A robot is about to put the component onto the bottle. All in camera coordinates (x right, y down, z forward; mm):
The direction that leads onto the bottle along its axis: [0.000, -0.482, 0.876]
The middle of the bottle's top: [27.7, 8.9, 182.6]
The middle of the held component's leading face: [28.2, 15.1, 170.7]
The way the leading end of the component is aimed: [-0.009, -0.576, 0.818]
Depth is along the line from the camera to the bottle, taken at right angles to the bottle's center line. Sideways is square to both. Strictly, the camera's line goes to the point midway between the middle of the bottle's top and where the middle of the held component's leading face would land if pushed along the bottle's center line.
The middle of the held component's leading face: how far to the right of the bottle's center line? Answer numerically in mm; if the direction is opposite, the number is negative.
+0.5
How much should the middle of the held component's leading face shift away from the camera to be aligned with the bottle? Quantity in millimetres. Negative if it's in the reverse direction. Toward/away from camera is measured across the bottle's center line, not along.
+0.1
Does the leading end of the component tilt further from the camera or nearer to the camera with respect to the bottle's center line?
Nearer
